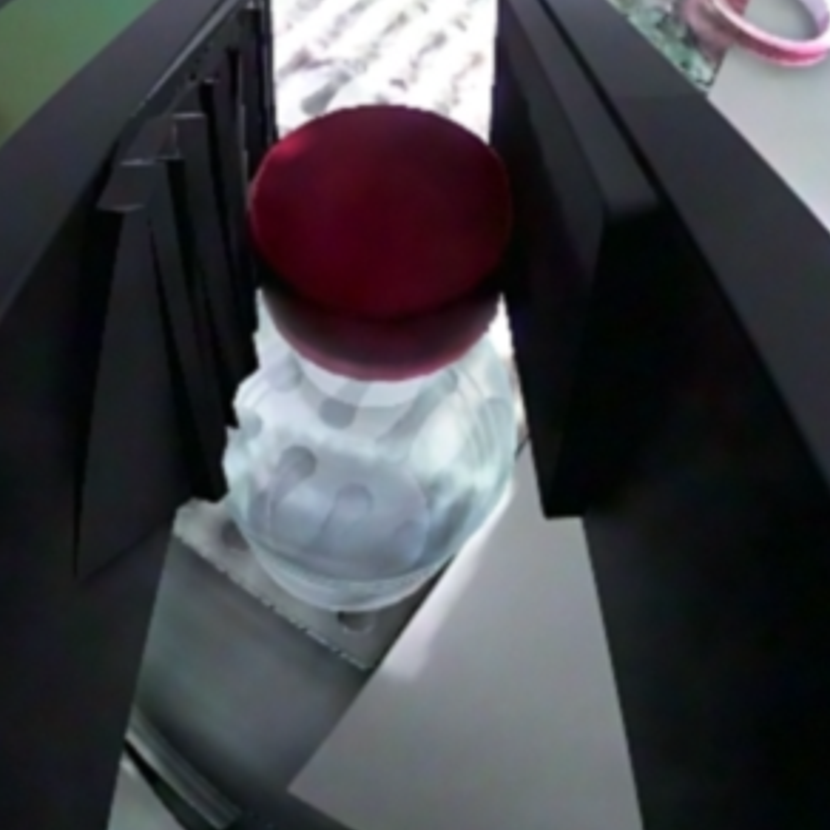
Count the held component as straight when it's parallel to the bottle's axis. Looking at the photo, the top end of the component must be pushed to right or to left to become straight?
right
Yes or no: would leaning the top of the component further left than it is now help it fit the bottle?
no
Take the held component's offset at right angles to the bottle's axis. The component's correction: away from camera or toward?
Away from the camera.
